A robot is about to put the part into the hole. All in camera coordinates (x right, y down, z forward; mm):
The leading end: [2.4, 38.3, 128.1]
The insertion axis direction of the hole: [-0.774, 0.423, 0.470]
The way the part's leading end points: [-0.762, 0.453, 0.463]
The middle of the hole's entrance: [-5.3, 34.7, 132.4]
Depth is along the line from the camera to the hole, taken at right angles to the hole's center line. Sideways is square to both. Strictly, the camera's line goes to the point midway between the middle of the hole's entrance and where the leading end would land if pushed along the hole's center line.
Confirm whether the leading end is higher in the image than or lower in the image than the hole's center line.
lower

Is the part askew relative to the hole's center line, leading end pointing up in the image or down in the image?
down

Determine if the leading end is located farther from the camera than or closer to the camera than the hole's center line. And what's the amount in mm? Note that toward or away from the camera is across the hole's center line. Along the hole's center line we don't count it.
farther, 0.6 mm
